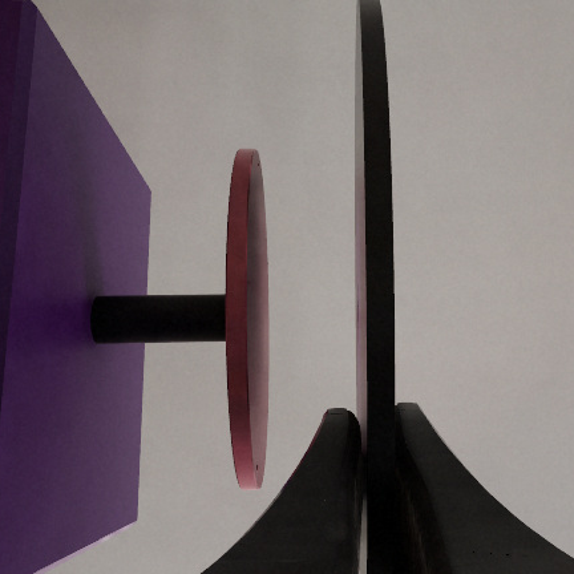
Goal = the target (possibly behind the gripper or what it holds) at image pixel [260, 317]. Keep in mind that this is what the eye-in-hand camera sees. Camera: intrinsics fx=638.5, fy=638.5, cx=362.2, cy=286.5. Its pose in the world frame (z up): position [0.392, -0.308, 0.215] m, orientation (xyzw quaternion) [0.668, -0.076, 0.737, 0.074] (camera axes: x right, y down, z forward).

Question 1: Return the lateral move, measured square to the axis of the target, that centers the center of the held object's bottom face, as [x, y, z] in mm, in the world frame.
[0.1, -0.7, 0.0]
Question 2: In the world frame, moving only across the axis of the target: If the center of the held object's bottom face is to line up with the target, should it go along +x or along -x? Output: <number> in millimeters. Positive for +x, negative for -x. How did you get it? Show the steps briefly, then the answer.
Move toward the bottom of the picture ≈ 0.7 mm, along [-0.25, -0.97, 0.00]
Move to the far side ≈ 0.3 mm, along [0.97, -0.25, 0.00]
x: 0.7 × -0.25 + 0.3 × 0.97 = 0.1 mm
Answer: 0.1
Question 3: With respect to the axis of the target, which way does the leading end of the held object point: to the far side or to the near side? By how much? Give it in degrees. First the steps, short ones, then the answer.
If it were straight, the held object would be seen about 95° from end-on
It's seen about 91° from end-on
Its rear end leans 95 - 91 = 4° to the near side, so its leading end points to the far side
Answer: Far side, 4°
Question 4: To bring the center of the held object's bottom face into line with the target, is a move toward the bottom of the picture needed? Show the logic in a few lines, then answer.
Leading end at (358, 312), target at (260, 317)
Gap along the axis ≈ 24.9 mm
Pushed straight on, it lands at (260, 314)
Its miss has a component of 2.7 px toward the top of the picture
Scale that way ≈ 3.94 px/mm
Offset = 2.7 / 3.94 = 0.7 mm
Answer: Yes
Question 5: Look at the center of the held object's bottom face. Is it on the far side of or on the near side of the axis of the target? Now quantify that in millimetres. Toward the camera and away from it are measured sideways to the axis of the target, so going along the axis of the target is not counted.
Hard to tell from this view: somewhere between 12.0 mm to the near side and 10.0 mm to the far side. A closer look or another angle would help.
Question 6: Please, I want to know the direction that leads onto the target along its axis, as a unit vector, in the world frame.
[0.00, 0.00, -1.00]
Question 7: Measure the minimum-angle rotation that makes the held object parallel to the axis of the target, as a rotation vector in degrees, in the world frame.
[1, 4, 0]
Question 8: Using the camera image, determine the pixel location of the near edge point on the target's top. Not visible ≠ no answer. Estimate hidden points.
(246, 317)
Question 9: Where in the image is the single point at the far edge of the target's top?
(269, 316)
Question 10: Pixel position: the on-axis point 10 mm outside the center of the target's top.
(300, 316)
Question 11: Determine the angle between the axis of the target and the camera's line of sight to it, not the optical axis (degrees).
86°
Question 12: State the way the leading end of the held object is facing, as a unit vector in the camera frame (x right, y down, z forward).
[-1.00, 0.01, -0.02]
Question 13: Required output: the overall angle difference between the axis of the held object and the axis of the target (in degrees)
4°
